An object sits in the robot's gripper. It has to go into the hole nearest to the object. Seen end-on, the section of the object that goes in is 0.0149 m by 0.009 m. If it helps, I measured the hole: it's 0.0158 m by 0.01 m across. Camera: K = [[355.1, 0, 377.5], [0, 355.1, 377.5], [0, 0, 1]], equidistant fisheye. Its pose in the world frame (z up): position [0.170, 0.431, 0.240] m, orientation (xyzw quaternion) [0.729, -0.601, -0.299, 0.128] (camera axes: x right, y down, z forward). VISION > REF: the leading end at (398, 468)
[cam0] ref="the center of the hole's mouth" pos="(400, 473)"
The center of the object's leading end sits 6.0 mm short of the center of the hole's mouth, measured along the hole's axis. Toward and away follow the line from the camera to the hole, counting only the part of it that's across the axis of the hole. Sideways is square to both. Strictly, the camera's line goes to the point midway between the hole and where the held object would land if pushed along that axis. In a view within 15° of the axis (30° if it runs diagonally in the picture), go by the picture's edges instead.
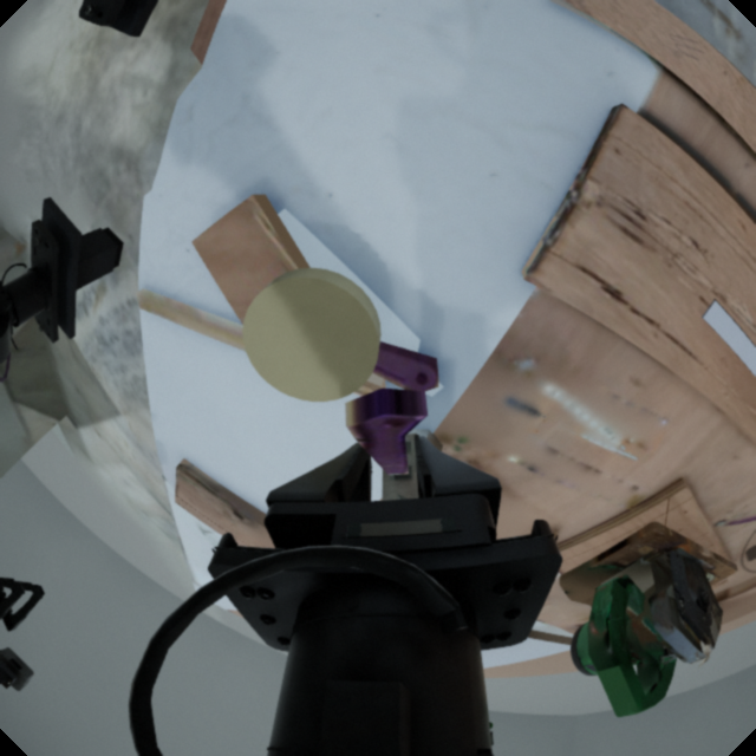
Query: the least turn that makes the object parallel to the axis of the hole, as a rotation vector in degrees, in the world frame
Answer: [-5, 10, 7]
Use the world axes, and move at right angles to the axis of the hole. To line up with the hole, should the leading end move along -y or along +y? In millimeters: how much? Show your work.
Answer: Move right ≈ 0.3 mm, along [0.38, -0.76, -0.52]
Move farther from the camera ≈ -1.5 mm, along [0.17, 0.61, -0.77]
y: 0.3 × -0.76 + -1.5 × 0.61 = -1.1 mm
Final answer: -y, 1.1 mm
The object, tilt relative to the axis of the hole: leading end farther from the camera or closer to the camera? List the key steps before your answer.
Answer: If it were straight, the object would be seen about 23° from end-on
It's seen about 11° from end-on
Its rear end leans 23 - 11 = 12° closer to the camera, so its leading end points farther from the camera
Final answer: Farther
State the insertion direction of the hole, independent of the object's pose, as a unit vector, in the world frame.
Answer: [-0.91, -0.21, -0.36]
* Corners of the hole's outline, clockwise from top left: (389, 467), (411, 465), (412, 478), (389, 480)
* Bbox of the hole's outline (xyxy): [389, 465, 412, 480]
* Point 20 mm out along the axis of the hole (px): (396, 462)
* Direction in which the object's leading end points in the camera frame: [0.13, 0.41, 0.90]
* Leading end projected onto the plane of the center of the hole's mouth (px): (399, 471)
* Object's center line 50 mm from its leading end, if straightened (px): (383, 436)
